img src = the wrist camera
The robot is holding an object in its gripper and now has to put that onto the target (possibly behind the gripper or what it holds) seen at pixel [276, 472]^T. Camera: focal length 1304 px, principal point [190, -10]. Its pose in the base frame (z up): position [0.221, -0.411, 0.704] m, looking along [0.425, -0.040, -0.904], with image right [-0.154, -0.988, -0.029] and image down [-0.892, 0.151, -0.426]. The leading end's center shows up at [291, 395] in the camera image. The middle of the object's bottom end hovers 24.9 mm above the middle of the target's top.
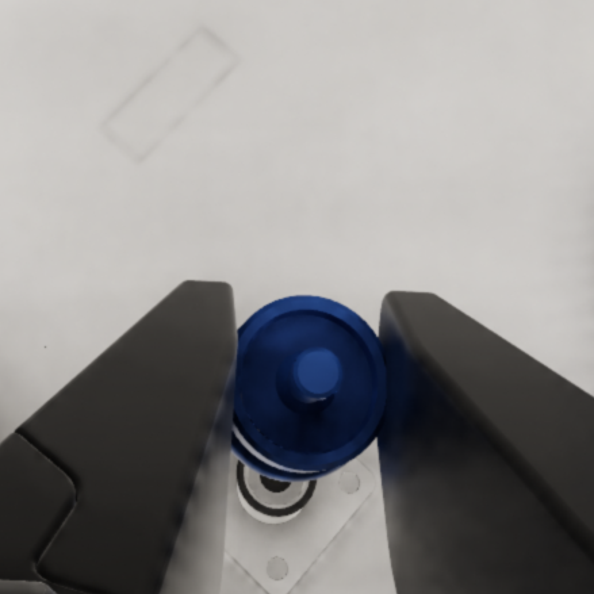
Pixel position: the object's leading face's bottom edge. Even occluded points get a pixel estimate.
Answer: [293, 482]
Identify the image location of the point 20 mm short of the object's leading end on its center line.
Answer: [315, 374]
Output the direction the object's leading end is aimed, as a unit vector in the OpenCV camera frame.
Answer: [-0.02, 0.37, 0.93]
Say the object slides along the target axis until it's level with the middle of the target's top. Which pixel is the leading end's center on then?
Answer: [281, 429]
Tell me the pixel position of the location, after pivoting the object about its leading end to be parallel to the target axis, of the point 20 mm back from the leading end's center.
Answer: [302, 356]
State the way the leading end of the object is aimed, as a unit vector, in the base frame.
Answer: [0.07, 0.04, -1.00]
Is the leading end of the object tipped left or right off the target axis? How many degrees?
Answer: Left, 3°
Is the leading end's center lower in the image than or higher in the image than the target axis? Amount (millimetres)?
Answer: Higher, 4.3 mm
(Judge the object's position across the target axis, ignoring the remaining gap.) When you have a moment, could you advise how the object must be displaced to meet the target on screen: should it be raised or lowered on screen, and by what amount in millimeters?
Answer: Lowered, 4.3 mm
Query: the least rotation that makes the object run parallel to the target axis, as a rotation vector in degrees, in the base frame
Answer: [-2, 4, 0]
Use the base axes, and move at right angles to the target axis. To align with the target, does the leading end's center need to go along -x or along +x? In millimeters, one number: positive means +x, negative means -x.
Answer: -4.2
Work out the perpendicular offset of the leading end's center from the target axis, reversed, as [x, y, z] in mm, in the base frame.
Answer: [-4.2, 1.3, 0.0]
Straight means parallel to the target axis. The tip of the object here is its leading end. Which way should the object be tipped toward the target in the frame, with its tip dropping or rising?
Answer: dropping
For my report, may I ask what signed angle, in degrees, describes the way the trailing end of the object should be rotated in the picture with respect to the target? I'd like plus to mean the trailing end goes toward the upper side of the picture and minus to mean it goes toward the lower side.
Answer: +4°
